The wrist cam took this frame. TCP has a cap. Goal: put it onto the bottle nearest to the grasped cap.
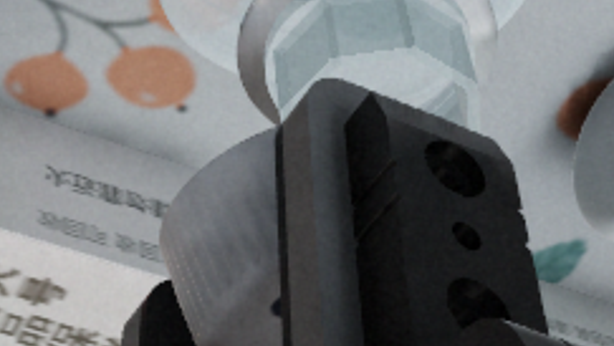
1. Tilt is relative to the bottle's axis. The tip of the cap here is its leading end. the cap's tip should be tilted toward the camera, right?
no

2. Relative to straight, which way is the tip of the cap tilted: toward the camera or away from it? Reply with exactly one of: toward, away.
toward

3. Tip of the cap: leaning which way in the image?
Left

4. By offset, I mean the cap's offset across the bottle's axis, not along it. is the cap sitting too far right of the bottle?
no

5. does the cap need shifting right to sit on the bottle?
yes

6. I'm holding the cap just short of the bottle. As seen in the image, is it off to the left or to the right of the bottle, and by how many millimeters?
To the left, 12.0 mm
